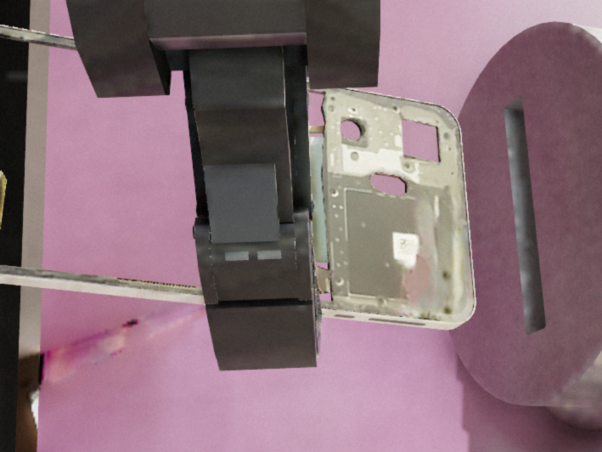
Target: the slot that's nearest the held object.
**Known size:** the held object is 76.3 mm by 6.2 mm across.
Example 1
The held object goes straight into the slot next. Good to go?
Not yet. Swing the held object's rear end 2° toward the bottom of the picture, pivoting on its leading end. Roll it 4° clockwise, as seen from its rear end. Shift the held object 3.3 mm toward the top of the picture and 8.6 mm to the far side. Then slide it straight in.

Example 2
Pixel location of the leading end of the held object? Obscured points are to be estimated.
(464, 216)

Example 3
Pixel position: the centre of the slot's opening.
(523, 212)

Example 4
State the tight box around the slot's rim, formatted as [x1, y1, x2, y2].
[503, 94, 546, 336]

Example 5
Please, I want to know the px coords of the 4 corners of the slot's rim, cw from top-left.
(503, 107), (521, 94), (546, 327), (526, 336)

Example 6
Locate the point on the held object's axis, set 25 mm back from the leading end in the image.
(394, 206)

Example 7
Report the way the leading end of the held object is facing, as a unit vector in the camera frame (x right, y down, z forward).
[0.92, 0.12, 0.38]

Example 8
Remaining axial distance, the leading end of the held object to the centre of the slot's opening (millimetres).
27.3 mm

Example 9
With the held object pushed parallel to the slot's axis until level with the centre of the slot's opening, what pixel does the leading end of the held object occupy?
(536, 224)

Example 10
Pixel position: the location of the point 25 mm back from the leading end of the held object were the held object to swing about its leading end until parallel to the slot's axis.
(394, 209)

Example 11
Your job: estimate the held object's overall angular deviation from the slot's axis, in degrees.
2
